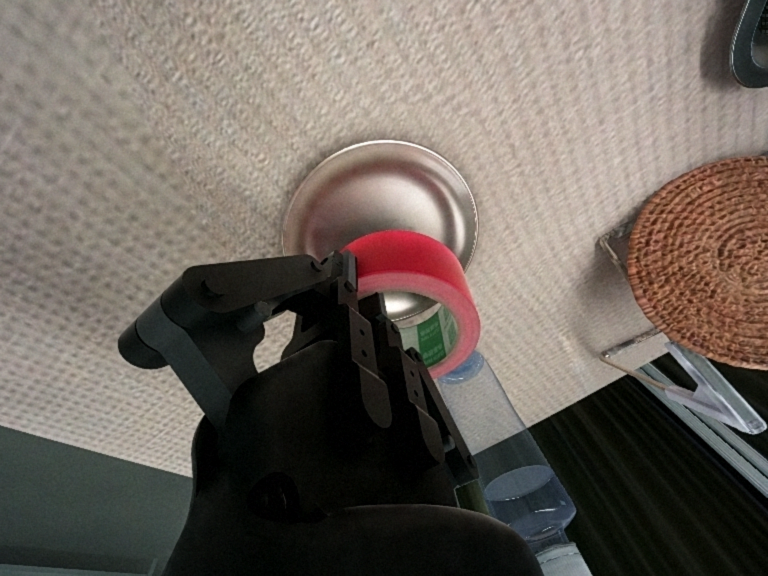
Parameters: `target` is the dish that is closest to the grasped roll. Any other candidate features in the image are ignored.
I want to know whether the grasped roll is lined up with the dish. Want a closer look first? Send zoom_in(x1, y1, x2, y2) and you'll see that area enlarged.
zoom_in(170, 50, 520, 400)
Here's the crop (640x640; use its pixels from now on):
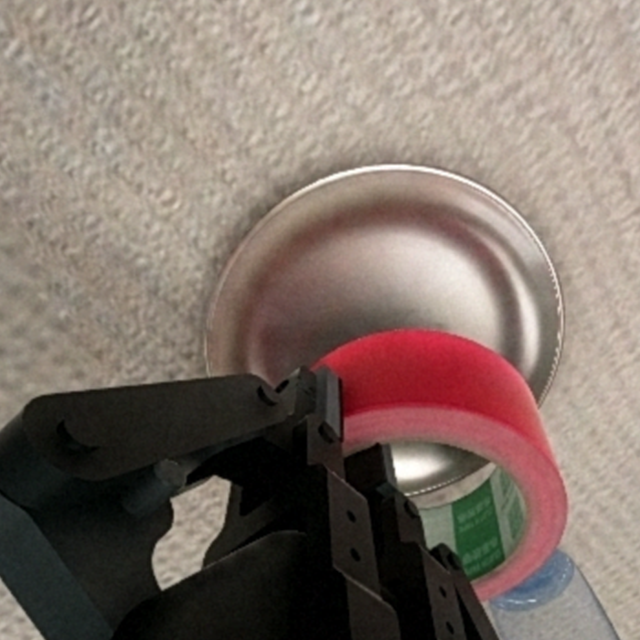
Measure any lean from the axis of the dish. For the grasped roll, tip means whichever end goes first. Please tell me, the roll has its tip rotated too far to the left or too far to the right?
Too far to the right.
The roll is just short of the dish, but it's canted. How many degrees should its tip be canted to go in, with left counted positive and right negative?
+11°
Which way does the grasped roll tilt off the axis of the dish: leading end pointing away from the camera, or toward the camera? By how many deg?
Toward, 2°
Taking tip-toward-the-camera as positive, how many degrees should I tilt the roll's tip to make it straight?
-2 degrees
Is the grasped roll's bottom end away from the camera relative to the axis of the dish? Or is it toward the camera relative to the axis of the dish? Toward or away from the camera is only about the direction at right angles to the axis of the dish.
Away
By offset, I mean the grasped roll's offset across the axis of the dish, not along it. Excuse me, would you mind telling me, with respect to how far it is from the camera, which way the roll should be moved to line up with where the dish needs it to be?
Nearer the camera
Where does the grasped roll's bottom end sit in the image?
(411, 444)
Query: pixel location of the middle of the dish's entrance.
(392, 364)
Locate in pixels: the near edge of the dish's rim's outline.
(330, 184)
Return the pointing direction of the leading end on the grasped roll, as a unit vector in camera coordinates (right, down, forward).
[0.01, -0.63, 0.78]
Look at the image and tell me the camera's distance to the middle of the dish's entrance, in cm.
20.4 cm
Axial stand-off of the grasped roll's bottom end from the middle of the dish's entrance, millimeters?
13.7 mm
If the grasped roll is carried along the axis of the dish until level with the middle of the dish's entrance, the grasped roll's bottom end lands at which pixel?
(405, 426)
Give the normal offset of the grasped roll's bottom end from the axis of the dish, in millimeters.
29.7 mm
